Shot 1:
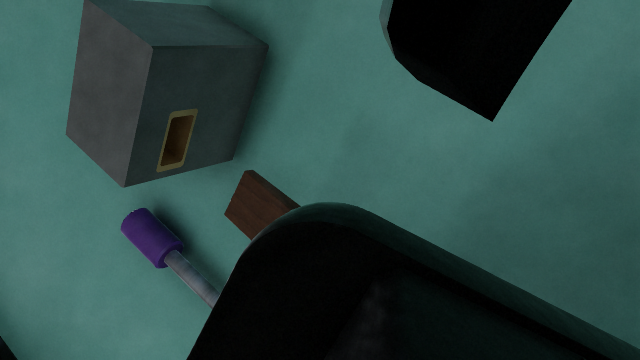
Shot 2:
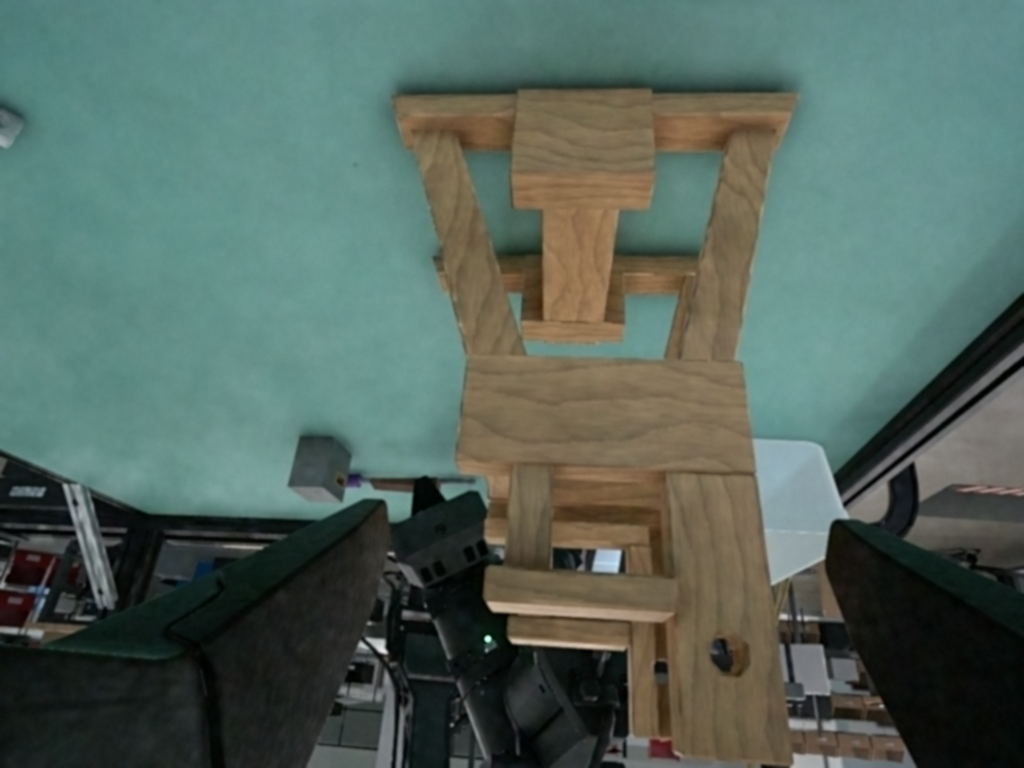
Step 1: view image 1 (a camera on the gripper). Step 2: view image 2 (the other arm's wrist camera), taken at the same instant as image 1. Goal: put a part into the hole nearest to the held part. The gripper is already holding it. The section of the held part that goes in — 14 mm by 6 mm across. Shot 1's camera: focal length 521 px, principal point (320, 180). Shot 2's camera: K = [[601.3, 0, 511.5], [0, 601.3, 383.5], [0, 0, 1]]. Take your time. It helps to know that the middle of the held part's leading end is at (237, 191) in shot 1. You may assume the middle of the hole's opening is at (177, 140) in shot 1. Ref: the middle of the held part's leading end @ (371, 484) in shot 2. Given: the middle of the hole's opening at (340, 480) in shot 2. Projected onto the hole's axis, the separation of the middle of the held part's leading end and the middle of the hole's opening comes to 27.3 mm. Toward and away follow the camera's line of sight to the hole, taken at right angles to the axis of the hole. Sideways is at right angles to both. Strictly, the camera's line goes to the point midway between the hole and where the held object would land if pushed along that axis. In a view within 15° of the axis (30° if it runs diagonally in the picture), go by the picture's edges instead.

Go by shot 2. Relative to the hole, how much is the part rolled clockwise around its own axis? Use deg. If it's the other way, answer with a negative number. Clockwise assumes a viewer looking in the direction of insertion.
9

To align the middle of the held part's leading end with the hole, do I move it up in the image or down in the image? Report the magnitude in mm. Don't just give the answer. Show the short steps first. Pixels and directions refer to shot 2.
Leading end at (371, 484), hole at (340, 480)
Gap along the axis ≈ 27.3 mm
Pushed straight in, it lands at (338, 483)
Its miss has a component of 2.7 px down in the image
Scale that way ≈ 1.27 px/mm
Offset = 2.7 / 1.27 = 2.1 mm
So: 2.1 mm up

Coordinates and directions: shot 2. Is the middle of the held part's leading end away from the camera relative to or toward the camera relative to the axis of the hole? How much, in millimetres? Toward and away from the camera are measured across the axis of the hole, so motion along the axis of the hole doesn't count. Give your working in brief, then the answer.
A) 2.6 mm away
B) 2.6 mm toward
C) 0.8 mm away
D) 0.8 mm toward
Shot 2: leading end at (371, 484), hole at (340, 480)
Shot 1: leading end at (237, 191), hole at (177, 140)
Let g be the gap along the axis, d the offset away from shot 2's camera, and s the offset downward in shot 2
s ≈ 2.1 mm
In shot 2 it looks 24.0 mm out along the axis: 0.92 g + 0.39 d = 24.0
In shot 1 it looks 0.3 mm across the axis (down is positive): 0.56 d + 0.83 s = 0.3
Solving: g = 27.2 mm, d = -2.6 mm
So: B

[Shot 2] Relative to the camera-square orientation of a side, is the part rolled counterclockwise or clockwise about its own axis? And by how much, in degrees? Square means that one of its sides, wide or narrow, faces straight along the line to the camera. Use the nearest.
26° clockwise

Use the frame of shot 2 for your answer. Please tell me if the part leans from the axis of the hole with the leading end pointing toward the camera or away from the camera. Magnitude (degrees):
1° toward
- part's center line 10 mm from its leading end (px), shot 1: (264, 214)
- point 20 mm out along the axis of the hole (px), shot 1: (224, 179)
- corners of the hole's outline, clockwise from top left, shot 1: (171, 117), (194, 114), (181, 161), (159, 166)
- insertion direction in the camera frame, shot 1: [-0.74, -0.55, 0.40]
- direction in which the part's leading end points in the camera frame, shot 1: [-0.74, -0.56, 0.38]
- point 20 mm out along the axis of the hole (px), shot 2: (364, 481)
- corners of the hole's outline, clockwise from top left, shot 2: (337, 472), (345, 479), (343, 488), (335, 482)
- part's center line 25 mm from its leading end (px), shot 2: (402, 485)
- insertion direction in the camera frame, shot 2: [-0.99, 0.00, 0.13]
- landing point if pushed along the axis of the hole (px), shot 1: (170, 136)
